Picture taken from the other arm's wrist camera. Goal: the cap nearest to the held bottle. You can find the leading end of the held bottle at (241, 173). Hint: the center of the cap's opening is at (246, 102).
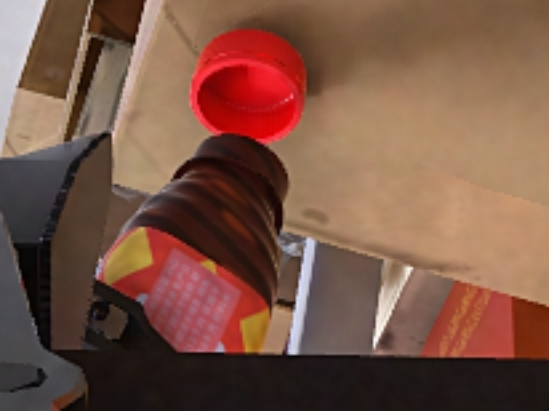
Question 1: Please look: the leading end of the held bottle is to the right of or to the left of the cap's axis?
Right
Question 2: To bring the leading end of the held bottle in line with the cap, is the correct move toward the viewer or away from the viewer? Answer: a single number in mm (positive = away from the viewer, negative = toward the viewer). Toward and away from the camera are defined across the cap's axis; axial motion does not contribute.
-2
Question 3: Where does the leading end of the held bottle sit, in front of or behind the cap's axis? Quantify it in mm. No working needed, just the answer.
2 mm behind
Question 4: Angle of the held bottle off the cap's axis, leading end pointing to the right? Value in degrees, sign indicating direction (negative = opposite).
12
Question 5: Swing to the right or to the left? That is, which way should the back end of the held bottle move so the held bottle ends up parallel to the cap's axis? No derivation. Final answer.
Right
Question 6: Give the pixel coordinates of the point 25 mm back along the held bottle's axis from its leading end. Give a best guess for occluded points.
(215, 225)
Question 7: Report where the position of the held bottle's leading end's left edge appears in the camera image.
(193, 157)
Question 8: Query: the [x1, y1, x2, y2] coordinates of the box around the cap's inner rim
[197, 64, 295, 139]
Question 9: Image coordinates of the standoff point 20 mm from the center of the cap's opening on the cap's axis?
(238, 143)
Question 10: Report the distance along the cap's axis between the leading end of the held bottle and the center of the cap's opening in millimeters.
32 mm
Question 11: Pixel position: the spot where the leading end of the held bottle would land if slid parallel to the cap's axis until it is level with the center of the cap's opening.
(252, 107)
